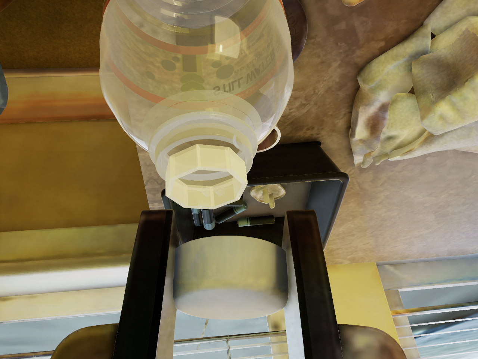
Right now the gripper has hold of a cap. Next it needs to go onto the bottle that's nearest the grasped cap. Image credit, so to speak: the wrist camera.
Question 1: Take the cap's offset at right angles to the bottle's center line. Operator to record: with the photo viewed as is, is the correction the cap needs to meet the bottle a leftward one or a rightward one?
Leftward

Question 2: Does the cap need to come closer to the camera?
No.

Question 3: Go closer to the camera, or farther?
Farther.

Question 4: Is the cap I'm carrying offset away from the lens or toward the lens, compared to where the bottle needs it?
It's offset toward the lens.

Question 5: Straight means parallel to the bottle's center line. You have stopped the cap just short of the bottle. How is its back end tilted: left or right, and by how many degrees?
Left, 5°
